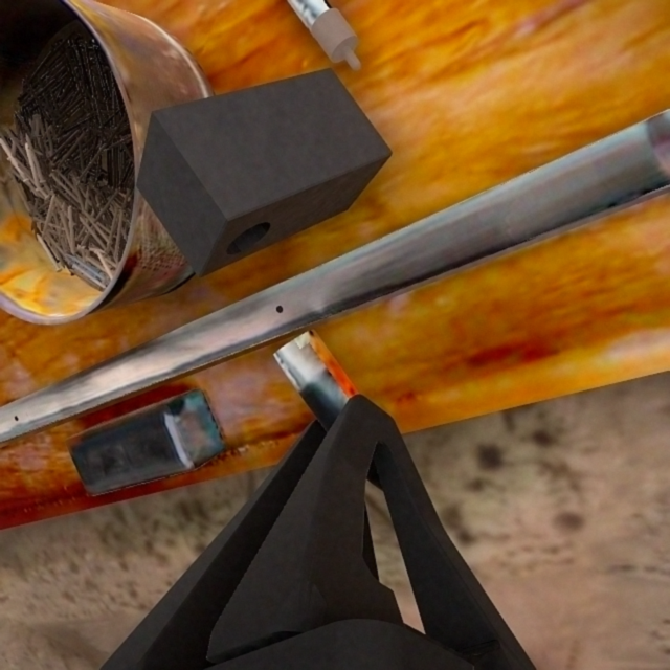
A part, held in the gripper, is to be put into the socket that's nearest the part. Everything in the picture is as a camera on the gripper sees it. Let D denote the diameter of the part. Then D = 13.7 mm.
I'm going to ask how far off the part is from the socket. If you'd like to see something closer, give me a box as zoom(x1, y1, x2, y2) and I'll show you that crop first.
zoom(140, 130, 410, 400)
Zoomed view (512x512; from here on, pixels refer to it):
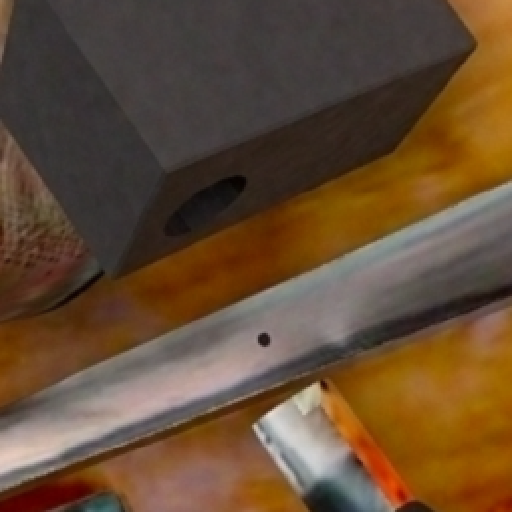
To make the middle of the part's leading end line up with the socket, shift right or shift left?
right
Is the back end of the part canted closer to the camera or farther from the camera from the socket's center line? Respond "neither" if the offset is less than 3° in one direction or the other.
neither
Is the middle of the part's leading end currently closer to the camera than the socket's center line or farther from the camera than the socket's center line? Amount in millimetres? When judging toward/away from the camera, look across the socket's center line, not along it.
farther, 4 mm
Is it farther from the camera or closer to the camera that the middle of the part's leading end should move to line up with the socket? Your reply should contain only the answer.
closer
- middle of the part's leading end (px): [289, 401]
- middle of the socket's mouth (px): [205, 206]
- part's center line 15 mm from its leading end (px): [348, 486]
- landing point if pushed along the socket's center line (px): [175, 237]
